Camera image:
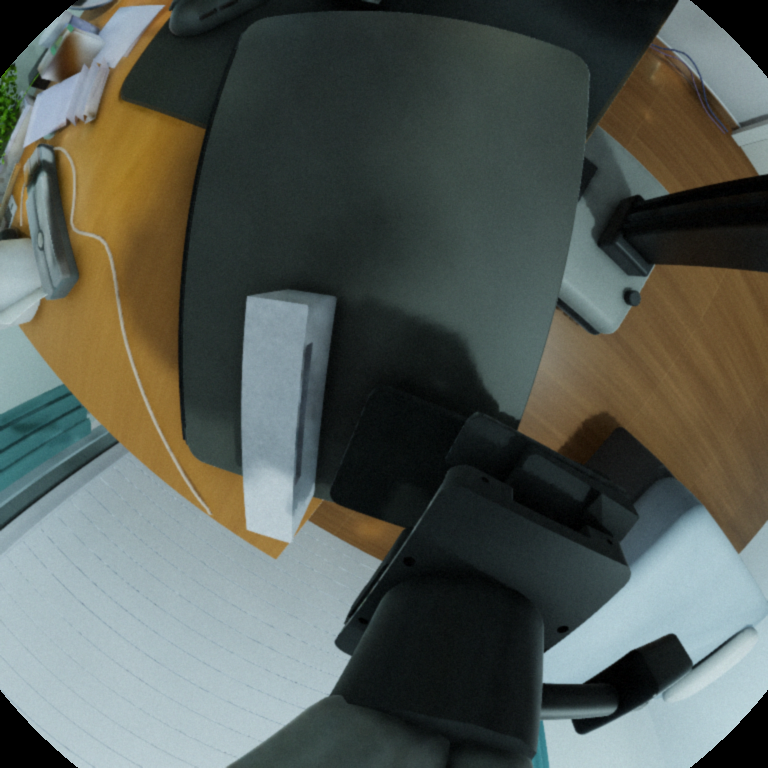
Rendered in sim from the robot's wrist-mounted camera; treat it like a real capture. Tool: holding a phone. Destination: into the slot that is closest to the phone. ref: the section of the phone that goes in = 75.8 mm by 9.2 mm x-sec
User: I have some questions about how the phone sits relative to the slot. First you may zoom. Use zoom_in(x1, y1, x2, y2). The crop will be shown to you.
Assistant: zoom_in(250, 240, 560, 550)
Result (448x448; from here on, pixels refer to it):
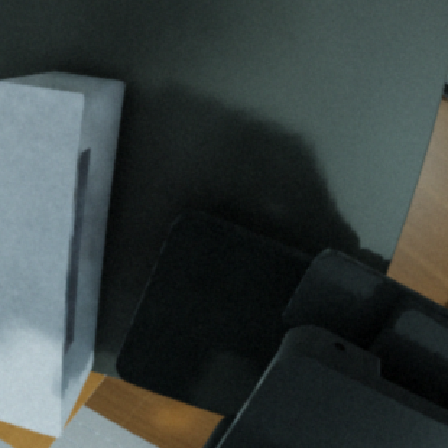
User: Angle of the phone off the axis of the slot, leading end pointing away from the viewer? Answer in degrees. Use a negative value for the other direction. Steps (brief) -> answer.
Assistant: If it were straight, the phone would be seen about 84° from end-on
It's seen about 92° from end-on
Its back end leans 92 - 84 = 8° away from the viewer, so its leading end points toward the viewer
Final answer: -8
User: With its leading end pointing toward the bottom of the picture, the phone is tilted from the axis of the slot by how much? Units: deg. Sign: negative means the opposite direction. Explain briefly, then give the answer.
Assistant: Leading end at (142, 296)
50 mm back along its center line: (267, 343)
If it were straight, that would be at (277, 323)
The difference has a component of 22.2 px toward the bottom of the picture
At about 2.69 px/mm, that's 22.2 / 2.69 = 8.3 mm
Its back end leans asin(8.3 / 50) = 10° that way, so its leading end points toward the top of the picture
Final answer: -10
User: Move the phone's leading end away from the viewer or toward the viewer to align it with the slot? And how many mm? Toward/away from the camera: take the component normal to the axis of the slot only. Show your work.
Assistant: Leading end at (142, 296), slot at (75, 259)
Gap along the axis ≈ 23.5 mm
Pushed straight in, it lands at (80, 282)
Its miss has a component of 9.8 px away from the viewer
Scale that way ≈ 0.69 px/mm
Offset = 9.8 / 0.69 = 14.2 mm
Final answer: toward, 14.2 mm
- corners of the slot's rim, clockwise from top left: (81, 153), (91, 146), (73, 341), (65, 355)
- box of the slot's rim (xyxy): [65, 146, 91, 355]
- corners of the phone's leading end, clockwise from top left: (177, 210), (174, 220), (111, 369), (116, 356)
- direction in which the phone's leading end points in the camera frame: [-0.92, -0.38, -0.07]
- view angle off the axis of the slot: 75°
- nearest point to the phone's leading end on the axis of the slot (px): (142, 274)
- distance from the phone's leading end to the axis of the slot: 16.1 mm
